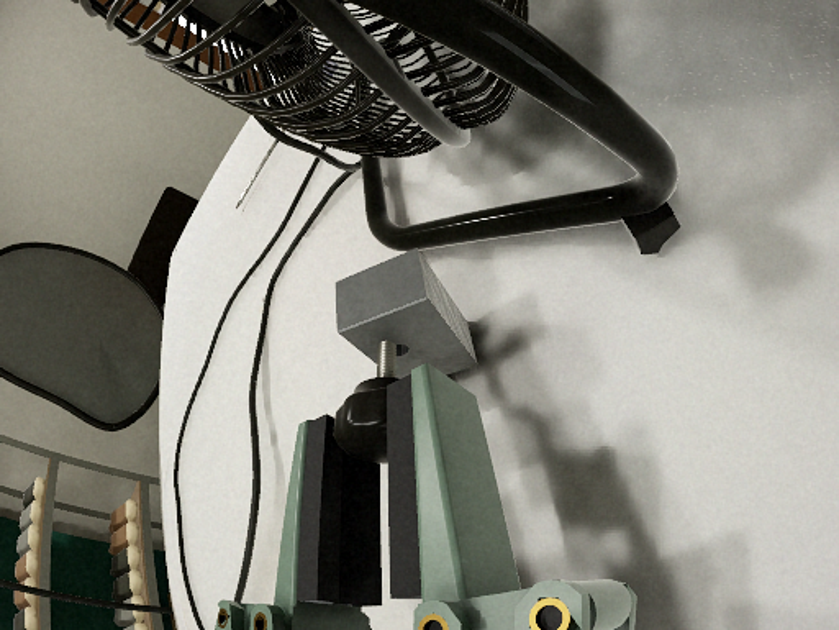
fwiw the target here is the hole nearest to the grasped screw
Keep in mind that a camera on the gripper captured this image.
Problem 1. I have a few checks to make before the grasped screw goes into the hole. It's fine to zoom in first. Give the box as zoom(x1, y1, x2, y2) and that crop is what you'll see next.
zoom(300, 280, 470, 450)
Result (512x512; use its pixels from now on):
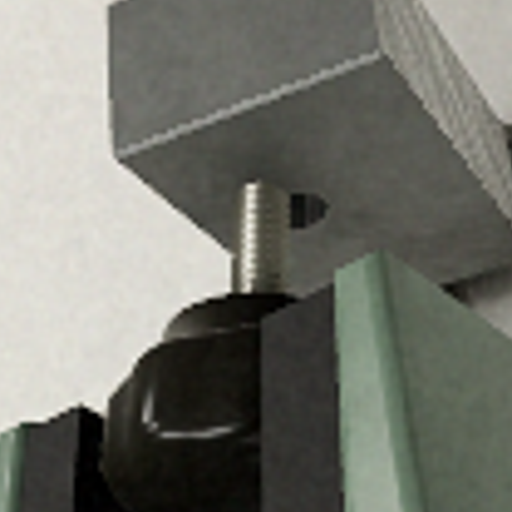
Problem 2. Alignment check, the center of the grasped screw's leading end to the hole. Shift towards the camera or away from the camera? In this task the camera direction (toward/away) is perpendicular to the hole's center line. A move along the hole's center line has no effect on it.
away
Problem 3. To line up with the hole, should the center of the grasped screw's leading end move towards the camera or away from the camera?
away
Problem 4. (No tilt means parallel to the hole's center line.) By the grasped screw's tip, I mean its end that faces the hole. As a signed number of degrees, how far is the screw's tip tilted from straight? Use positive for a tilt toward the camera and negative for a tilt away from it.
-8.4°
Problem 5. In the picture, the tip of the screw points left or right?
right
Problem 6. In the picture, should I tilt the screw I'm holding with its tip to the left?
Yes
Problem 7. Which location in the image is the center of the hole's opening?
(292, 212)
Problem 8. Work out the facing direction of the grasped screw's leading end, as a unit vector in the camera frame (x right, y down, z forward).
[-0.03, -0.73, 0.68]
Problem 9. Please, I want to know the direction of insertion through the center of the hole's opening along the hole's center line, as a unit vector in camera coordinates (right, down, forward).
[-0.14, -0.81, 0.56]
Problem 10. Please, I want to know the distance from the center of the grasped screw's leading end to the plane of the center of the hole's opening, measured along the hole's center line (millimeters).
2 mm
